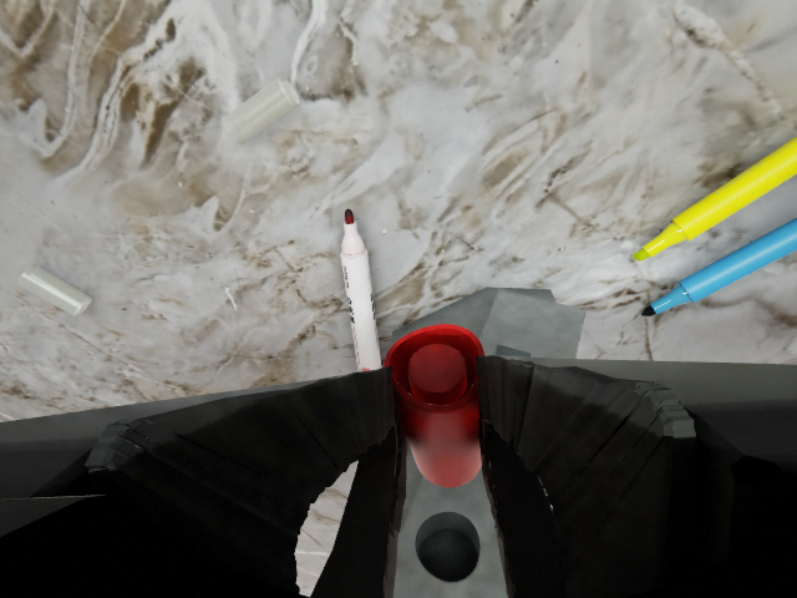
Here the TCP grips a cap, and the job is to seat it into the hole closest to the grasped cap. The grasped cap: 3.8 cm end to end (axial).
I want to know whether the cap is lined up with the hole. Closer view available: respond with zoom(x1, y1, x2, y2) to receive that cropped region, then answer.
zoom(270, 158, 710, 598)
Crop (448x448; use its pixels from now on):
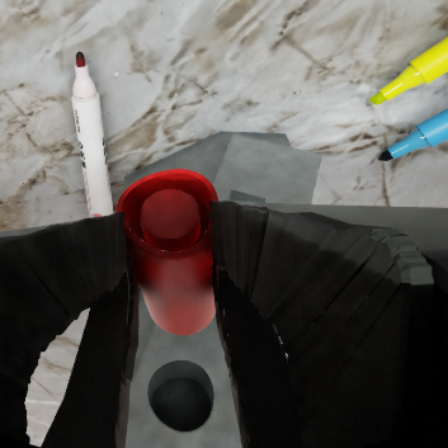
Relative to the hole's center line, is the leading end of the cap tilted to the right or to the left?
right
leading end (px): [182, 299]
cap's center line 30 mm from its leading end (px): [172, 232]
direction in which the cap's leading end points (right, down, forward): [0.14, 0.64, 0.75]
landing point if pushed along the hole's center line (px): [181, 395]
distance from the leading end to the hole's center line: 0.4 mm
